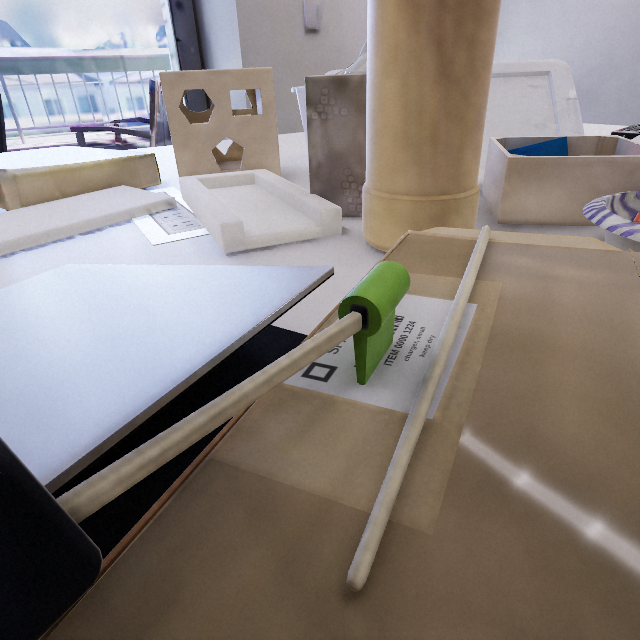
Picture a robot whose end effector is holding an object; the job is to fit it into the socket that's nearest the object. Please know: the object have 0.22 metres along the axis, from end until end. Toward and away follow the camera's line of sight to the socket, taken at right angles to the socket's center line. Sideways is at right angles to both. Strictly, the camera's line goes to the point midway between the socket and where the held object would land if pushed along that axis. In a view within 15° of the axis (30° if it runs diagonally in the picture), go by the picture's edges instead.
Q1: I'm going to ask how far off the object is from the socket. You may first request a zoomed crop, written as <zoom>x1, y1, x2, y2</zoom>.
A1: <zoom>290, 290, 390, 390</zoom>
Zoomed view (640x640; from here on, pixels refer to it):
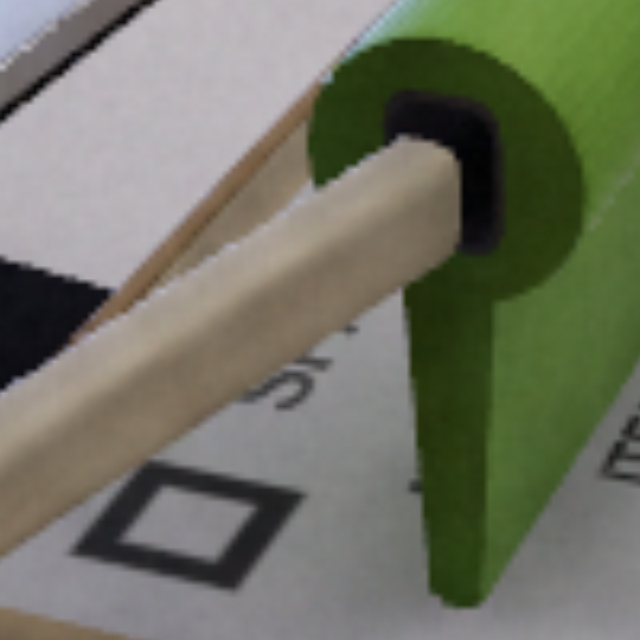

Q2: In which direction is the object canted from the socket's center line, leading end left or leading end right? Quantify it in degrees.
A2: 11° right

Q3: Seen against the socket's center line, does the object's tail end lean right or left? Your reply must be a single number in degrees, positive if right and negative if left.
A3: -11

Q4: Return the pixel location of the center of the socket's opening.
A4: x=443, y=173

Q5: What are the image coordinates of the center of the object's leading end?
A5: x=431, y=193

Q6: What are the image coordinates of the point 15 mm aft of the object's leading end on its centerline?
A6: x=225, y=326

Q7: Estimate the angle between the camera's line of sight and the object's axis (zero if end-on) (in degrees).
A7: 42

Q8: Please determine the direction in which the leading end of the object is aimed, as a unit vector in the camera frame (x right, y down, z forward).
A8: [0.62, -0.36, 0.69]

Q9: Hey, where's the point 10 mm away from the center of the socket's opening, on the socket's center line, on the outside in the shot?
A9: x=354, y=279

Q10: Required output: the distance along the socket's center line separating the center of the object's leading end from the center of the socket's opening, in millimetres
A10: 2

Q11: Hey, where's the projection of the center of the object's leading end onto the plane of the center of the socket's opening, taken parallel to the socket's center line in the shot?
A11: x=447, y=174

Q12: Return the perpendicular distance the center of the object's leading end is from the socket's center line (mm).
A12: 0
